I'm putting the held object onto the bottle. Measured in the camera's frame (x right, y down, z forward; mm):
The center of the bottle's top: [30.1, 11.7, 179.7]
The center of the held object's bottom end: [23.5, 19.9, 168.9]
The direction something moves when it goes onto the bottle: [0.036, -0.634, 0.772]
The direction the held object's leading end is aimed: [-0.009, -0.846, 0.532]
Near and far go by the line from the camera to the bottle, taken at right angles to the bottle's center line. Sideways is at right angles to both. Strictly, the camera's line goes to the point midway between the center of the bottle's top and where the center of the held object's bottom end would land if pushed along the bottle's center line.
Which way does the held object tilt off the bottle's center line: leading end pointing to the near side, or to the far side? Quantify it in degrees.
near side, 19 deg
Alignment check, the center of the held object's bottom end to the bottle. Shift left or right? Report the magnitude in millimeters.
right, 5.9 mm
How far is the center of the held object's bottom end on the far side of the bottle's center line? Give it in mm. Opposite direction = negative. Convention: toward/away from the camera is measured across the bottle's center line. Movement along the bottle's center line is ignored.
-1.6
